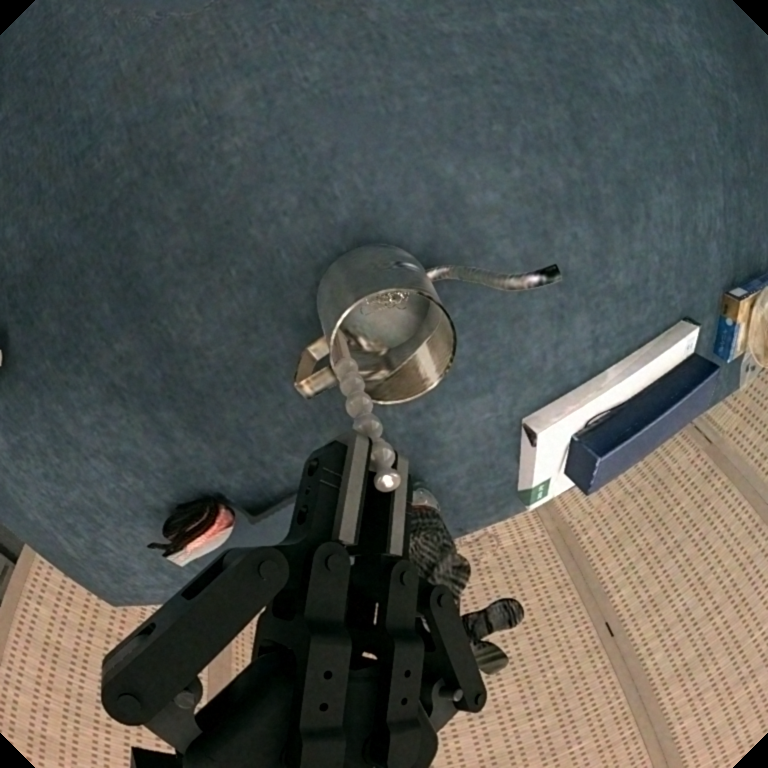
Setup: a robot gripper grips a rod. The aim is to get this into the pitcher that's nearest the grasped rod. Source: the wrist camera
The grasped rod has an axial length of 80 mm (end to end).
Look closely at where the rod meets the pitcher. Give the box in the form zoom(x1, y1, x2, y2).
zoom(130, 150, 500, 520)
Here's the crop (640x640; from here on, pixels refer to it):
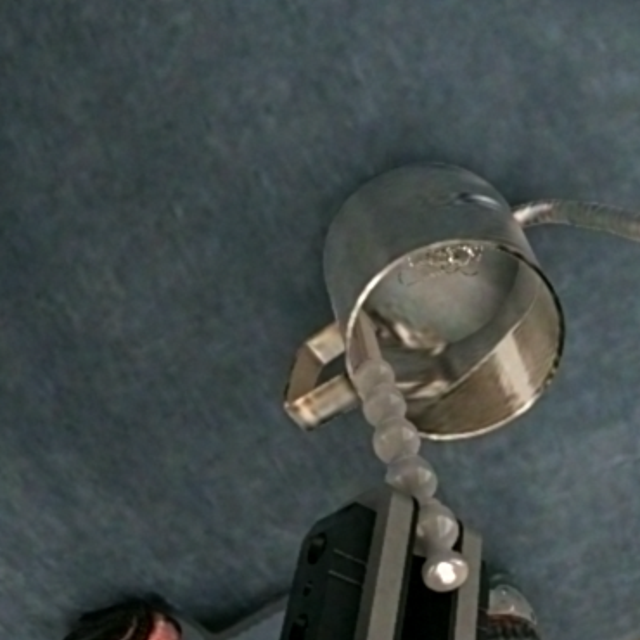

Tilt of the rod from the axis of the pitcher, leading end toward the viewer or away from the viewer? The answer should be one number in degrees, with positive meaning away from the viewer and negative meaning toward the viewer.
1

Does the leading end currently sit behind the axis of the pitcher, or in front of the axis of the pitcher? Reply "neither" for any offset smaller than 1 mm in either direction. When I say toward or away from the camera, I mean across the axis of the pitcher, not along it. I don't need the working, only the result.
behind

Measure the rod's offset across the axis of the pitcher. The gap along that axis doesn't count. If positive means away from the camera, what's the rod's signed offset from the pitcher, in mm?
+2 mm

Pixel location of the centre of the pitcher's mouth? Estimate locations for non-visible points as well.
[457, 347]

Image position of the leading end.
[373, 374]

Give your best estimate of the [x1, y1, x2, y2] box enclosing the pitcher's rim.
[350, 245, 560, 435]

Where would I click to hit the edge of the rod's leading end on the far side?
[378, 390]

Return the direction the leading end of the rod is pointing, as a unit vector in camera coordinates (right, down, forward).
[-0.25, -0.49, 0.83]

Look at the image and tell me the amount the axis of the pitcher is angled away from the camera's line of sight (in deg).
29

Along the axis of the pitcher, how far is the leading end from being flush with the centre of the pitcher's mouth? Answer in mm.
1 mm

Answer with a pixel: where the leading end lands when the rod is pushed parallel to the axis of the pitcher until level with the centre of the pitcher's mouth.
[373, 373]
